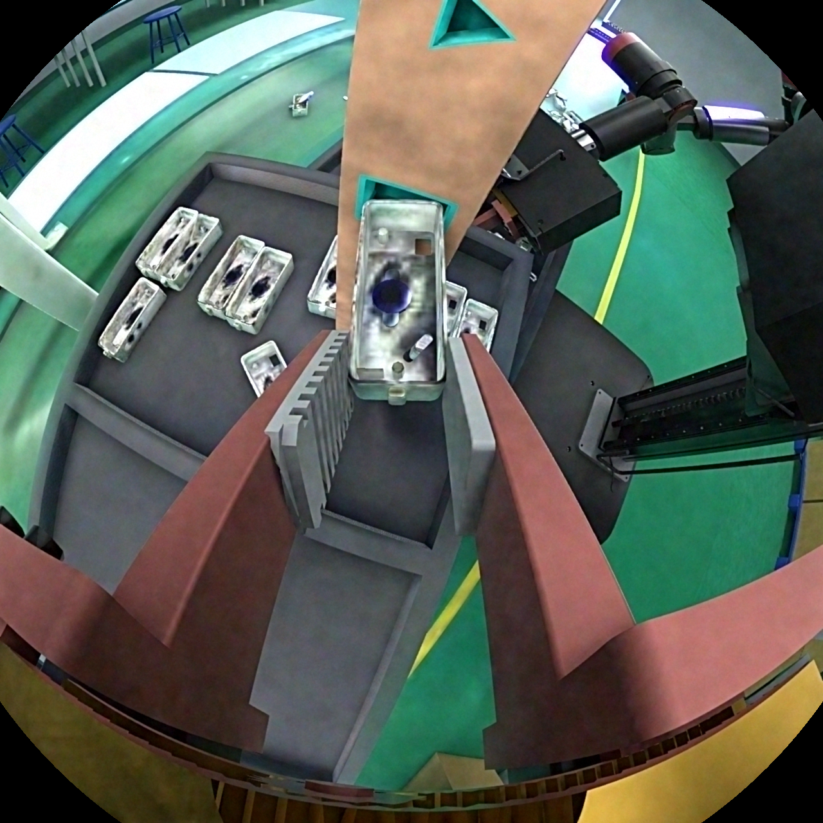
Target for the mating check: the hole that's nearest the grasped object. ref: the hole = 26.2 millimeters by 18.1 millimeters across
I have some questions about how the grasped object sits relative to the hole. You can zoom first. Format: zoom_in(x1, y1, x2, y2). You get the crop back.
zoom_in(260, 170, 580, 490)
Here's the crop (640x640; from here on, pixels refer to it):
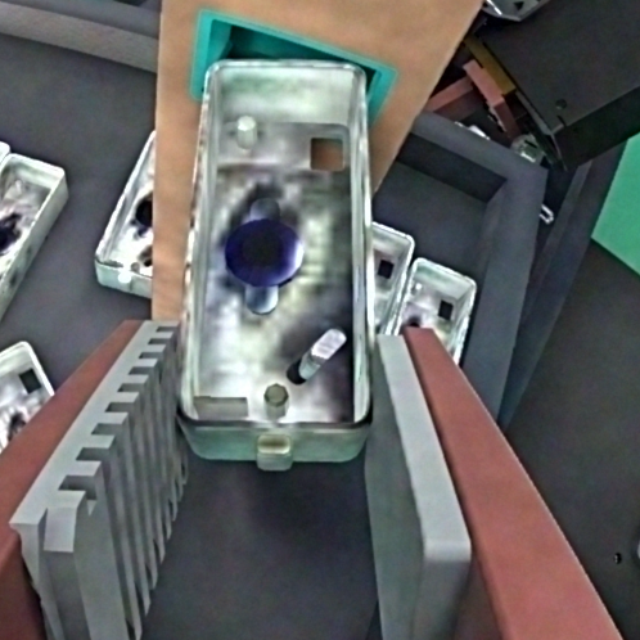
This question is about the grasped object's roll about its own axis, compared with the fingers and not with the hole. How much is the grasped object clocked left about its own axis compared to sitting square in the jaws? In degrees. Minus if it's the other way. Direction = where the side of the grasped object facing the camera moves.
-1
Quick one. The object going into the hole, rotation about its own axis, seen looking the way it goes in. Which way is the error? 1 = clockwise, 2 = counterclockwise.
2
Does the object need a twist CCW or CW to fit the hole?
It needs a 10° twist CW.
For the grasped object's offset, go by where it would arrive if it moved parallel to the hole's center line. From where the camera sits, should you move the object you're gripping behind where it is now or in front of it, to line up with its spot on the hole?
Behind
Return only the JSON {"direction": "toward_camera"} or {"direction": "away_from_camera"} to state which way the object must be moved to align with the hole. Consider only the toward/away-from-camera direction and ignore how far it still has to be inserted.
{"direction": "away_from_camera"}
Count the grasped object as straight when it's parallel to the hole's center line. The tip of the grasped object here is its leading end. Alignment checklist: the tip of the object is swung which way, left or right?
left
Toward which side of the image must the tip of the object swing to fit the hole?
Right
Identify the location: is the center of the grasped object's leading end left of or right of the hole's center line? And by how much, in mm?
0.3 mm right
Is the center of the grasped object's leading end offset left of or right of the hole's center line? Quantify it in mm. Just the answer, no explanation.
0.3 mm right
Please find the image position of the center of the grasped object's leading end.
[286, 86]
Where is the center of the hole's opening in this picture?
[286, 82]
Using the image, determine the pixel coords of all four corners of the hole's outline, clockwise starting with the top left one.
[212, 18], [383, 72], [351, 142], [201, 95]
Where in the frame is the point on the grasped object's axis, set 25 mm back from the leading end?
[281, 215]
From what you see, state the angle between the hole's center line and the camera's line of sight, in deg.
46
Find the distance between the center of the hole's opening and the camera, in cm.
11.3 cm
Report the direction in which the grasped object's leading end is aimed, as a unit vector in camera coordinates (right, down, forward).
[0.01, -0.98, 0.21]
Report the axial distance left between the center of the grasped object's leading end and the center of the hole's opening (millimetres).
1.4
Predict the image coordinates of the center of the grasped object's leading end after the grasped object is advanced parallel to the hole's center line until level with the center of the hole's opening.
[288, 80]
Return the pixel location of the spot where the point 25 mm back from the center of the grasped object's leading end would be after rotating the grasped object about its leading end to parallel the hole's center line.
[236, 209]
